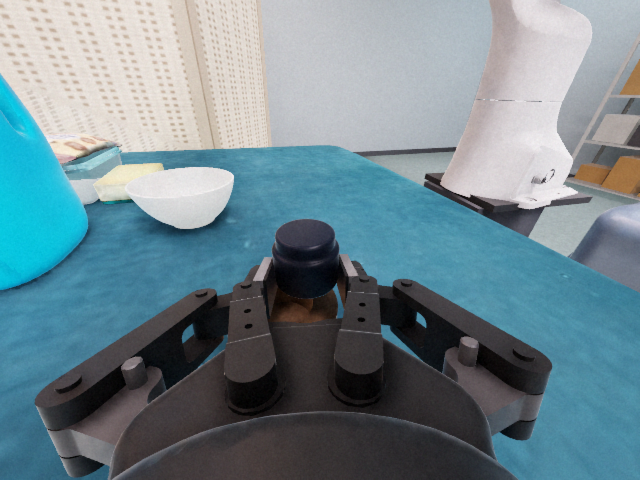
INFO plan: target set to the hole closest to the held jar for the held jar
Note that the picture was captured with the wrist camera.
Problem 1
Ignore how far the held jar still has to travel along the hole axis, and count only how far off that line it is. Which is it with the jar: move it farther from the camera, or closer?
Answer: Move it closer to the camera, 4.3 mm.
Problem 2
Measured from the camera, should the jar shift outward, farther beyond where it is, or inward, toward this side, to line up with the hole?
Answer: Inward
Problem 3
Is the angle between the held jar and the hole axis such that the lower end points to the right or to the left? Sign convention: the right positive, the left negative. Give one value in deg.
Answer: 1.5
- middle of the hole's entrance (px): (282, 302)
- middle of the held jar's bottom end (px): (307, 277)
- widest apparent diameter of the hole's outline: 63 px
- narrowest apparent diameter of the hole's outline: 46 px
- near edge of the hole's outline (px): (281, 327)
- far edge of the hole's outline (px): (282, 281)
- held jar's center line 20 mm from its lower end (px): (306, 252)
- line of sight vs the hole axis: 44.5°
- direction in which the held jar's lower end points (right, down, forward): [0.00, 0.85, 0.53]
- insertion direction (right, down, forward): [-0.02, 0.85, 0.52]
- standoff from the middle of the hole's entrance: 15.9 mm
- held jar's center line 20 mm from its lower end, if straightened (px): (306, 252)
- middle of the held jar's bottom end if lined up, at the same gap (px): (280, 283)
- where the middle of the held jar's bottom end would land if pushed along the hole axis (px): (307, 295)
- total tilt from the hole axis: 1.6°
